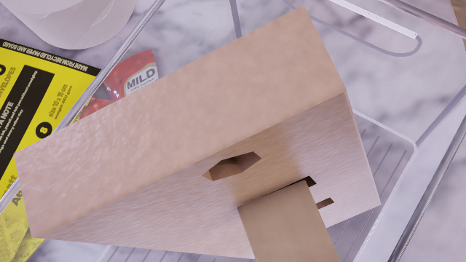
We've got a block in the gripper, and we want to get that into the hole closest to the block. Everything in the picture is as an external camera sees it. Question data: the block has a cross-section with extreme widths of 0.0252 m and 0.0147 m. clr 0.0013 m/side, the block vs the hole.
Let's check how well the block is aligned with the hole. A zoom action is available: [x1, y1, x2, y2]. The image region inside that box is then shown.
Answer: [190, 72, 380, 262]
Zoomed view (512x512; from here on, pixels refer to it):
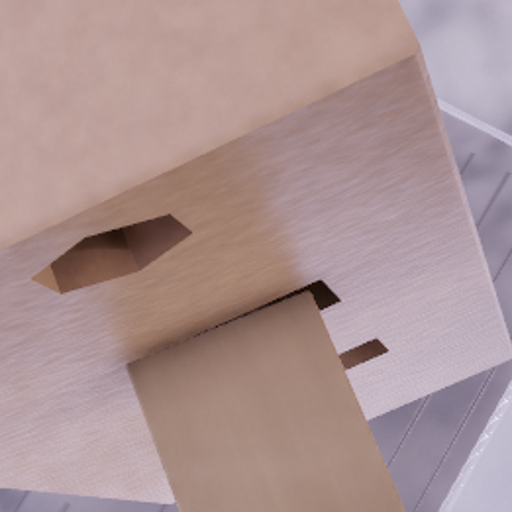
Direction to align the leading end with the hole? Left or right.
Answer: right
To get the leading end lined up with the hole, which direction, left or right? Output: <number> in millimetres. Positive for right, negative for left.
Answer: +2.0
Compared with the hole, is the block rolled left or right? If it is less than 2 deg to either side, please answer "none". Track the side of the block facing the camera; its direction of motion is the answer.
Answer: right
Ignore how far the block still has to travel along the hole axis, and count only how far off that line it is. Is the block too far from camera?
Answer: No
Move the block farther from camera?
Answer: Yes
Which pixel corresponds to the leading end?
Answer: (222, 338)
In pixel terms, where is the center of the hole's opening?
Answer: (236, 333)
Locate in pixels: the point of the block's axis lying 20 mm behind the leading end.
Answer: (281, 483)
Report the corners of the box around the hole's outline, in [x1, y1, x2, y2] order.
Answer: [125, 278, 342, 381]
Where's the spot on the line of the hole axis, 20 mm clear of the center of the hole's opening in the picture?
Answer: (295, 474)
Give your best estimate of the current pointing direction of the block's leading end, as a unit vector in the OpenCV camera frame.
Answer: [-0.34, -0.87, 0.36]
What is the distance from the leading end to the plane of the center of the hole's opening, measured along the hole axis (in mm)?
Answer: 0.9 mm
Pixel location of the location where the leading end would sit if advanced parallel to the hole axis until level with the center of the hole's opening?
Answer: (220, 331)
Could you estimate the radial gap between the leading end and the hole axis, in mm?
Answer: 4.9 mm
